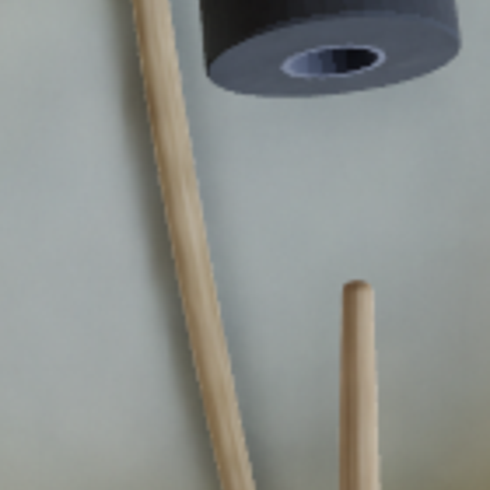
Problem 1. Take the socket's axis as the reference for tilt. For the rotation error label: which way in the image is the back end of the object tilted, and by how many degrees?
Left, 6.1°
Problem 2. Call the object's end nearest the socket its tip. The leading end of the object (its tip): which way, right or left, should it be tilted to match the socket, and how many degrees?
Left, 6.1°
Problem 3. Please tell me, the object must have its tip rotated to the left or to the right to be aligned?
To the left.
